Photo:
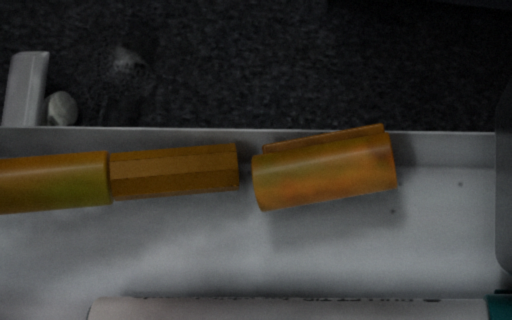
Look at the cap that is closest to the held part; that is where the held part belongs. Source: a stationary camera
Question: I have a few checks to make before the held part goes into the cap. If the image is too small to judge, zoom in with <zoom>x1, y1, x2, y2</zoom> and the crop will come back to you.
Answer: <zoom>80, 60, 300, 280</zoom>
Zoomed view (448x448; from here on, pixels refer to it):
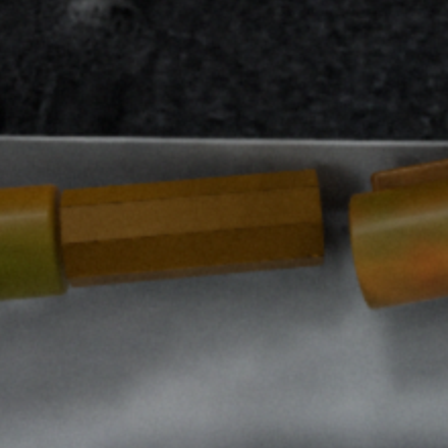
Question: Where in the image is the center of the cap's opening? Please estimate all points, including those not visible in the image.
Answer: (362, 252)
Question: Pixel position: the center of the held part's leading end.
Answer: (319, 217)
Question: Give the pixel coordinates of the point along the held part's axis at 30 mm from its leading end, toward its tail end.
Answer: (106, 235)
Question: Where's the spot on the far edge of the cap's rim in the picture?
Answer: (370, 250)
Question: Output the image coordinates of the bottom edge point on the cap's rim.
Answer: (370, 305)
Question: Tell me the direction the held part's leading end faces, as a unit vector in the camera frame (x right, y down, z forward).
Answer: [0.99, -0.08, 0.09]
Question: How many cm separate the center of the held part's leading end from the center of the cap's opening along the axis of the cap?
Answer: 0.6 cm
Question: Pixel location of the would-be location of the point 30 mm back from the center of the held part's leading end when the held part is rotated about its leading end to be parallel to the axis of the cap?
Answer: (120, 250)
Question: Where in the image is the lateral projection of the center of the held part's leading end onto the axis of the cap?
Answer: (320, 259)
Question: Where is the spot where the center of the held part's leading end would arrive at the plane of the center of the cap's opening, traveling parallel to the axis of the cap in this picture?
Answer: (360, 210)
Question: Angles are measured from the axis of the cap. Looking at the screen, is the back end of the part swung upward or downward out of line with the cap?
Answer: upward
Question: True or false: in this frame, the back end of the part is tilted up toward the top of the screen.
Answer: True
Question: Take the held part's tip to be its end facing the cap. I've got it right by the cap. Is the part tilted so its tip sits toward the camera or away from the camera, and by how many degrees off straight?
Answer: Tip away from the camera, 15°
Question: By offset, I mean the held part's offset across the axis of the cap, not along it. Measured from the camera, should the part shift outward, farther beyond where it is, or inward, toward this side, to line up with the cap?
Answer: Inward
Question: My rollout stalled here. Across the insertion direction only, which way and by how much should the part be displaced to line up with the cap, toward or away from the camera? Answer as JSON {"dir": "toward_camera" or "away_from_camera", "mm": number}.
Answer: {"dir": "toward_camera", "mm": 4}
